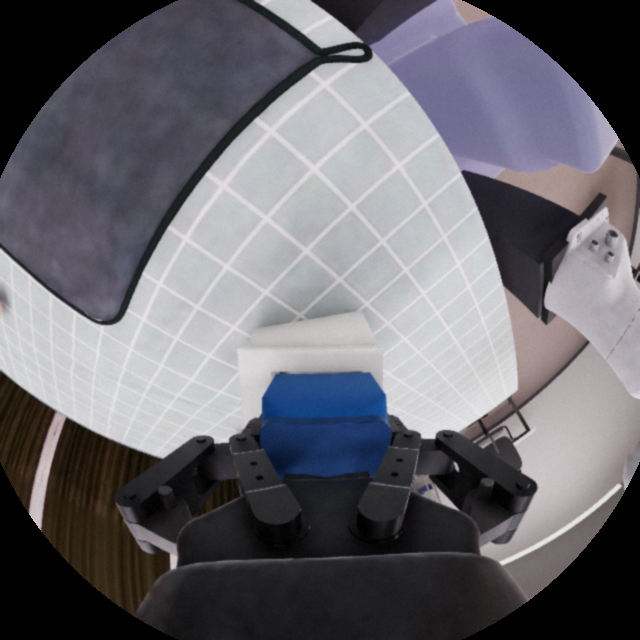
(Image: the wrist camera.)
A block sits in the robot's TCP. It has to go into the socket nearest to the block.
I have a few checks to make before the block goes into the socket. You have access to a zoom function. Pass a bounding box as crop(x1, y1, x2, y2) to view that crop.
crop(230, 320, 440, 530)
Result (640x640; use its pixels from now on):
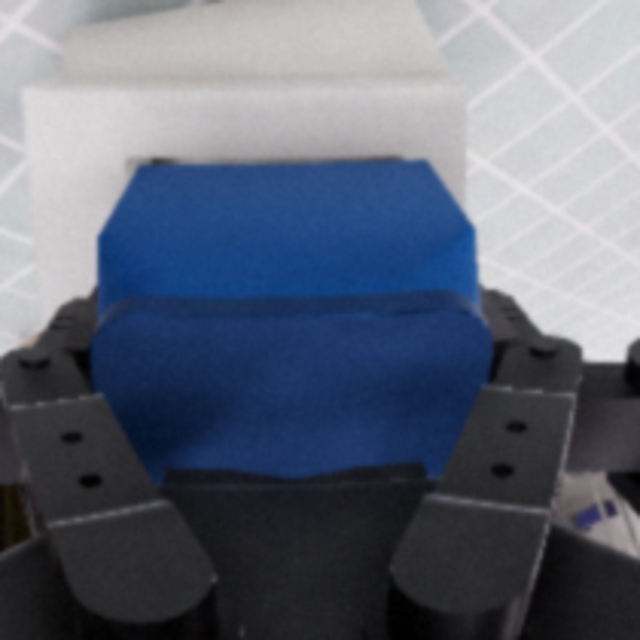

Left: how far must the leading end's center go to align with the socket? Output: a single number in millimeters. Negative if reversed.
4.6

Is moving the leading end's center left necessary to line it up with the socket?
Yes

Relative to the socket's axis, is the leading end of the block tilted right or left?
Left

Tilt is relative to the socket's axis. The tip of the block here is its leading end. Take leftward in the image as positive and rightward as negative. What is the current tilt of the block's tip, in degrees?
6°

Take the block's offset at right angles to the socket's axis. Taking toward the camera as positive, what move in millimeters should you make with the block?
-4.1 mm

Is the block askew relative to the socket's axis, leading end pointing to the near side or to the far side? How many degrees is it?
4° to the near side

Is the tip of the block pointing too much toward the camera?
Yes
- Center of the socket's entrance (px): (265, 290)
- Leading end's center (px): (285, 294)
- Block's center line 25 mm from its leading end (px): (287, 353)
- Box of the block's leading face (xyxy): [136, 158, 430, 404]
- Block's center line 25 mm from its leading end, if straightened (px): (275, 343)
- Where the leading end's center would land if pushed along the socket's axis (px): (288, 279)
